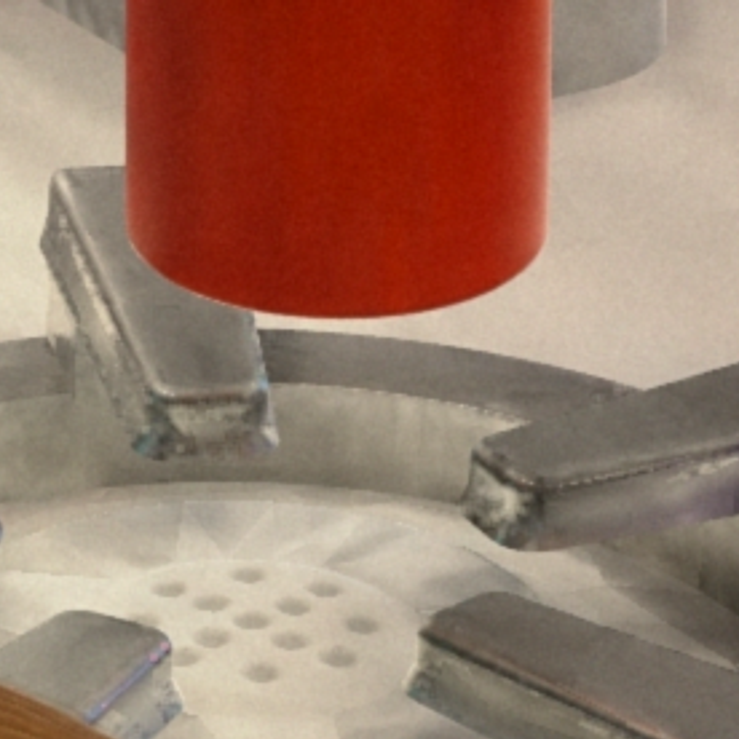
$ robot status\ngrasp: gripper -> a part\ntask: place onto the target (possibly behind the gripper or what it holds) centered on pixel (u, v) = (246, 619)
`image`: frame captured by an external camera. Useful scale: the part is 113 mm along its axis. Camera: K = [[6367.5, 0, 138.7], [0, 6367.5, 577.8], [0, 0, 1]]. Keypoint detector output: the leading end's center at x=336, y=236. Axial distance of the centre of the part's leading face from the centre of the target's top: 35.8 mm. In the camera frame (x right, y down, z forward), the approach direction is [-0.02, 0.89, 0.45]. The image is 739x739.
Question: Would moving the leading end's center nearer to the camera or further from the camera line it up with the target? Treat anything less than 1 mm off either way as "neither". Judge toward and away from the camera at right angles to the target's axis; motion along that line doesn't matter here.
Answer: Nearer

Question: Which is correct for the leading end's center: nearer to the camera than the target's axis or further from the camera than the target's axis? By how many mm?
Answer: 1.4 mm further

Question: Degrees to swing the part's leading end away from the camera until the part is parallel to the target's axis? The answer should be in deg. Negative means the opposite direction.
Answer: -1

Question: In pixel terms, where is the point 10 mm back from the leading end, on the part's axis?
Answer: x=337, y=127

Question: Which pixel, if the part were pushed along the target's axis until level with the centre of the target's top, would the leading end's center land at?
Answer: x=324, y=614
